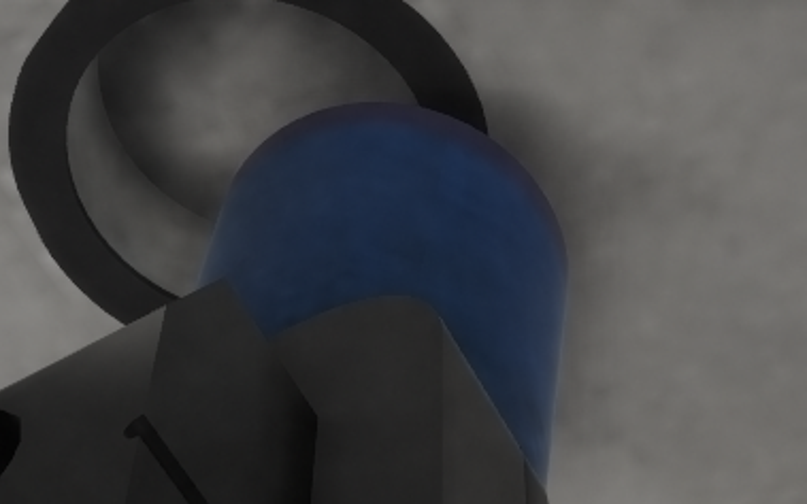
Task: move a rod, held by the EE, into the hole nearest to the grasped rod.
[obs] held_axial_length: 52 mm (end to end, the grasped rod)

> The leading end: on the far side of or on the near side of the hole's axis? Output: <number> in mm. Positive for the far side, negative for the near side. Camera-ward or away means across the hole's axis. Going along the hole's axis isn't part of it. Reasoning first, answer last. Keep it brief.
Leading end at (394, 260), hole at (249, 165)
Gap along the axis ≈ 4.8 mm
Pushed straight in, it lands at (404, 206)
Its miss has a component of 0.1 px to the far side
Scale that way ≈ 19.07 px/mm
Offset = 0.1 / 19.07 = 0.0 mm
Answer: 0.0
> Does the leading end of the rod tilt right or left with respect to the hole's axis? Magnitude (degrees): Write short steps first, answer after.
Leading end at (394, 260)
10 mm back along its center line: (365, 387)
If it were straight, that would be at (370, 386)
The difference has a component of 4.5 px left
At about 24.13 px/mm, that's 4.5 / 24.13 = 0.2 mm
Its rear end leans asin(0.2 / 10) = 1° that way, so its leading end points right
Answer: 1° right
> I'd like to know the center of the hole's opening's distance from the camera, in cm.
10.7 cm
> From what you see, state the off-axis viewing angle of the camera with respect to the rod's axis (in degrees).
32
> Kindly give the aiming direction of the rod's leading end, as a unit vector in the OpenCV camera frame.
[0.10, -0.66, 0.74]
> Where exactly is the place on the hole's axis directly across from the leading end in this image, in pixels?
(233, 218)
